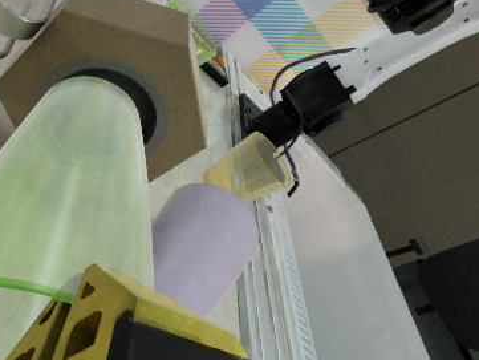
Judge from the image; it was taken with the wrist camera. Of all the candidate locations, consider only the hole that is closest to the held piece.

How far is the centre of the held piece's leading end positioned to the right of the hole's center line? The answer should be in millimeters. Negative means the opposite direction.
-6
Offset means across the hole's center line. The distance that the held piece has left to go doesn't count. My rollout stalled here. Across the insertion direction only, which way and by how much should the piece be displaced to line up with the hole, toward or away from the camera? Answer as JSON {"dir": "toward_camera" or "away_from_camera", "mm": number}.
{"dir": "away_from_camera", "mm": 4}
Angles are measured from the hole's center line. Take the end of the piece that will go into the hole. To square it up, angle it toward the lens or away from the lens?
Toward the lens
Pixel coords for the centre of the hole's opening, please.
(101, 117)
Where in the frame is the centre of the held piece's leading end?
(89, 121)
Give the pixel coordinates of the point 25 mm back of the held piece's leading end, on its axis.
(82, 147)
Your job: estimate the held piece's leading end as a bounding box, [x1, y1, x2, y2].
[39, 75, 140, 161]
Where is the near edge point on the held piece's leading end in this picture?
(102, 77)
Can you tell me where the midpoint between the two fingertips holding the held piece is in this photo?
(100, 273)
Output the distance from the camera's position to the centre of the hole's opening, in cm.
25.2 cm
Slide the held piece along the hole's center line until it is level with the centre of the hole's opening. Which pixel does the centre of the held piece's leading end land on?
(93, 109)
